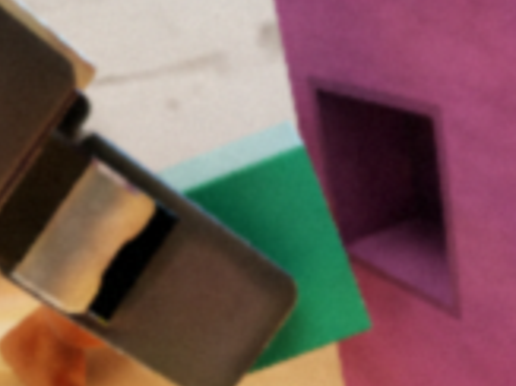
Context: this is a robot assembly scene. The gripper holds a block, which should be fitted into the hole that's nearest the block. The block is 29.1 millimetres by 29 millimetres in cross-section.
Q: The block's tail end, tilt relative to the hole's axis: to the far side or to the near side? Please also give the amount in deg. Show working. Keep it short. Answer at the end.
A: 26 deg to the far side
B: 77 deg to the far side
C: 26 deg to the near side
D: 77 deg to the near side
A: If it were straight, the block would be seen about 63° from end-on
It's seen about 89° from end-on
Its tail end leans 89 - 63 = 26° to the far side, so its leading end points to the near side
So: A
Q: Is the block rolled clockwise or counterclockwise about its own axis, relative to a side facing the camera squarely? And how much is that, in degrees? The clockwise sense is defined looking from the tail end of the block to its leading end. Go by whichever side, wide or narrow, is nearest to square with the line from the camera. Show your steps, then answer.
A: Across its leading end, its midline runs from (296, 129) to (359, 296)
Square to the camera, that would run from (295, 129) to (361, 301)
So it's rolled about 15° clockwise
So: clockwise, 15 deg
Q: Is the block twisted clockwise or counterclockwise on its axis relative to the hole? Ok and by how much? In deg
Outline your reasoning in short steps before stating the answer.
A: Across its leading end, its midline runs from (296, 129) to (359, 296)
Matched to the hole, that would run from (298, 133) to (356, 289)
So it's rolled about 11° counterclockwise
So: counterclockwise, 11 deg
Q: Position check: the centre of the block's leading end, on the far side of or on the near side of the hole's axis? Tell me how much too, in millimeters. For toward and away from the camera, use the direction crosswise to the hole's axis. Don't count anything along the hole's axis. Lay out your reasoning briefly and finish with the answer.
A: Leading end at (329, 215), hole at (381, 191)
Gap along the axis ≈ 8.9 mm
Pushed straight in, it lands at (374, 196)
Its miss has a component of 9.1 px to the far side
Scale that way ≈ 3.18 px/mm
Offset = 9.1 / 3.18 = 2.9 mm
So: far side, 2.9 mm
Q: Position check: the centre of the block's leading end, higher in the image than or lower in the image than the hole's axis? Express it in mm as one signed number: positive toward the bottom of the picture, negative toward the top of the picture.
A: 0.3
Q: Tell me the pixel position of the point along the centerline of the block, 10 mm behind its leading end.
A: (269, 238)
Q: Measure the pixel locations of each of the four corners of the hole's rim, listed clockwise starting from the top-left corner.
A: (315, 88), (432, 117), (452, 306), (342, 248)
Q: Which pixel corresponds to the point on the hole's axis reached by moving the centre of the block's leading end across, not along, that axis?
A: (336, 210)
